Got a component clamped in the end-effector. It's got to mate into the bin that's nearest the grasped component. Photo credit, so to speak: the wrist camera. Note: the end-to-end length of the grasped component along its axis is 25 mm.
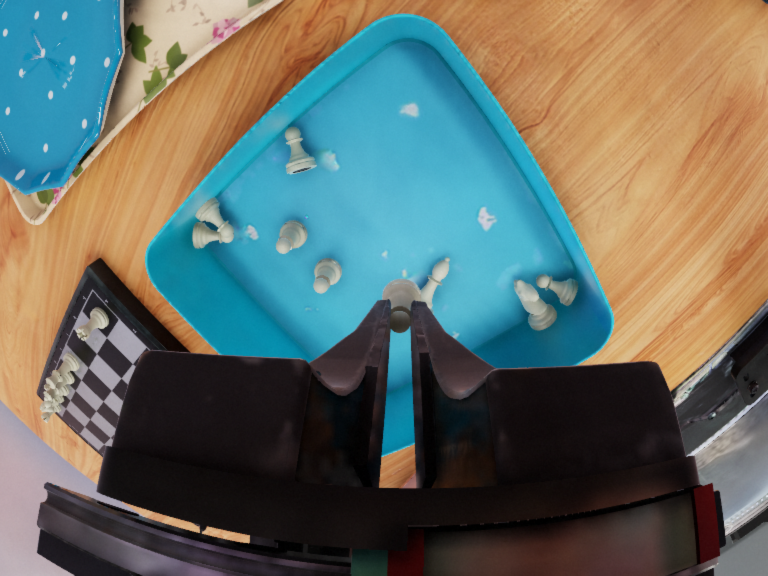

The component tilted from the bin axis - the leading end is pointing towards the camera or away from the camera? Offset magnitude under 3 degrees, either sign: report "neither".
neither

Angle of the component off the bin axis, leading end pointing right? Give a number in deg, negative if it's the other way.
0

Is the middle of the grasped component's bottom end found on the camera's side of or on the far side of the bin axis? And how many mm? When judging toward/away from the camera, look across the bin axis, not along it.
Camera's side, 8.6 mm
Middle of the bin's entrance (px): x=372, y=302
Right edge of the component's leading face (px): x=421, y=298
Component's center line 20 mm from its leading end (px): x=399, y=321
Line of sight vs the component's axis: 30 degrees
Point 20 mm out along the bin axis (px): x=366, y=327
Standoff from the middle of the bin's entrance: 4.8 mm
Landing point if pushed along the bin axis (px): x=402, y=289
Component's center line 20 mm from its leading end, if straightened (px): x=399, y=321
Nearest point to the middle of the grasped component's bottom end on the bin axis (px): x=370, y=307
